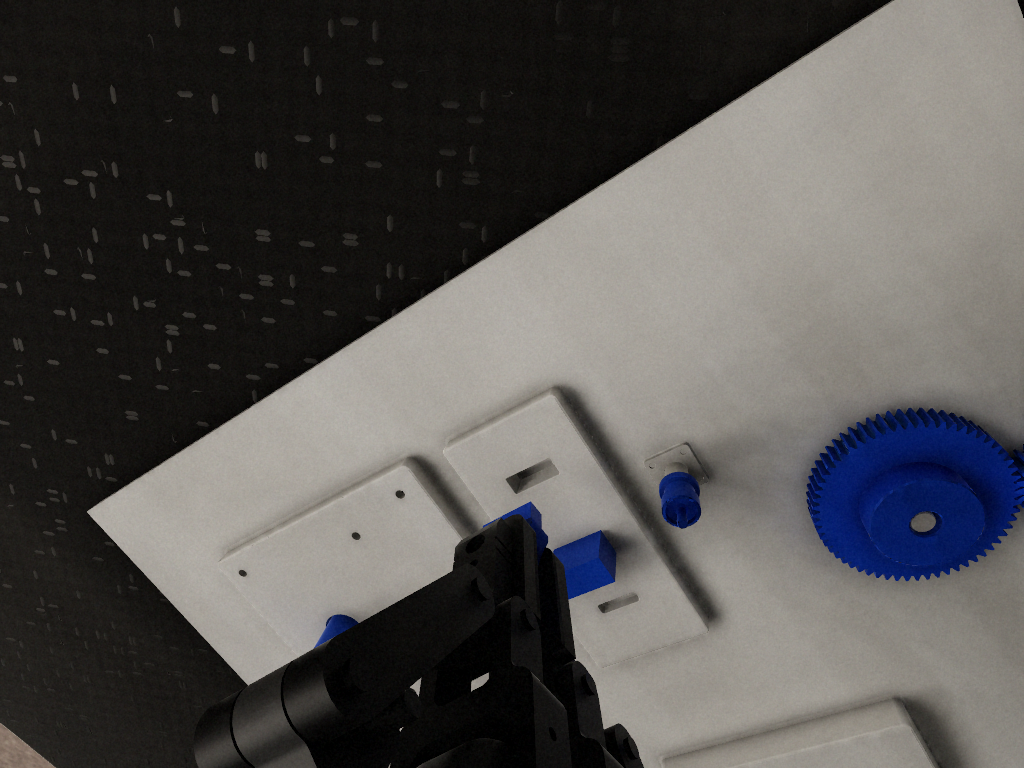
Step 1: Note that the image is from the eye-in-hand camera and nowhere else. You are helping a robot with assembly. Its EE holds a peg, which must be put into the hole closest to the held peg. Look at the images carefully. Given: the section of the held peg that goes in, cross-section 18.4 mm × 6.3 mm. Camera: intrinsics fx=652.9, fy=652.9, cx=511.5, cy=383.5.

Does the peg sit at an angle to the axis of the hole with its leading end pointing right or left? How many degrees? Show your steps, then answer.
Leading end at (511, 520)
10 mm back along its center line: (510, 541)
If it were straight, that would be at (506, 539)
The difference has a component of 5.1 px right
At about 3.3 px/mm, that's 5.1 / 3.3 = 1.5 mm
Its rear end leans asin(1.5 / 10) = 9° that way, so its leading end points left
Answer: 9° left

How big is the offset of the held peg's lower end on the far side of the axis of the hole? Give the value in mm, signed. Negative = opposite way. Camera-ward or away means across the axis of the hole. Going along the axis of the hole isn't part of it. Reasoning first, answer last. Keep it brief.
Leading end at (511, 520), hole at (532, 476)
Gap along the axis ≈ 34.6 mm
Pushed straight in, it lands at (528, 465)
Its miss has a component of 10.0 px to the near side
Scale that way ≈ 2.32 px/mm
Offset = 10.0 / 2.32 = 4.3 mm
Answer: -4.3

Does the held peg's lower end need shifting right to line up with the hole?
yes

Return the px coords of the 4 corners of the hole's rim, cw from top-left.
(505, 479), (549, 457), (560, 474), (516, 494)

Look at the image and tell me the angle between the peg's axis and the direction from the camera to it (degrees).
39

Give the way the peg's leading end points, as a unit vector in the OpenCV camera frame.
[0.03, -0.46, 0.89]

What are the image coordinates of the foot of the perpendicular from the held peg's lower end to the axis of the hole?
(516, 533)
